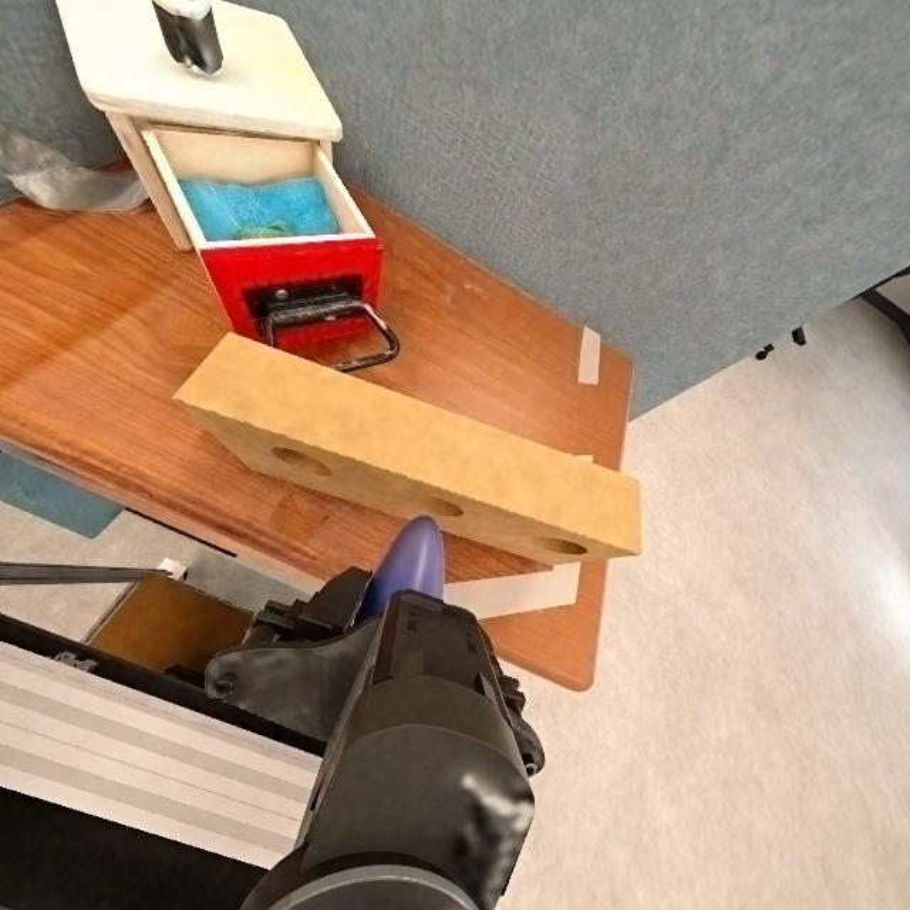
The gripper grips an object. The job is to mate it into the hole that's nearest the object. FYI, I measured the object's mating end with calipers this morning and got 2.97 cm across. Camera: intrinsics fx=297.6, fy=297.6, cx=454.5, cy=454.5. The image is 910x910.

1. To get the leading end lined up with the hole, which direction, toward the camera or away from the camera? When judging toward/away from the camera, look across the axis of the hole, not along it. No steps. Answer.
Away
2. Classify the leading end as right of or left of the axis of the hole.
Left
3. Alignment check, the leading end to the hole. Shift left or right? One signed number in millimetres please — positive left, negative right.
-2.9
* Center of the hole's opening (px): (435, 506)
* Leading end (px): (427, 516)
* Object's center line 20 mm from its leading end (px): (416, 552)
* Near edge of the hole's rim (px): (438, 498)
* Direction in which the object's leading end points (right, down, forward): [0.23, -0.85, 0.47]
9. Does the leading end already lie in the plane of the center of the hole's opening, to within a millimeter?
No
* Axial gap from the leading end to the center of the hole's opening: 9.2 mm
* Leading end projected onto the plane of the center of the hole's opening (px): (432, 500)
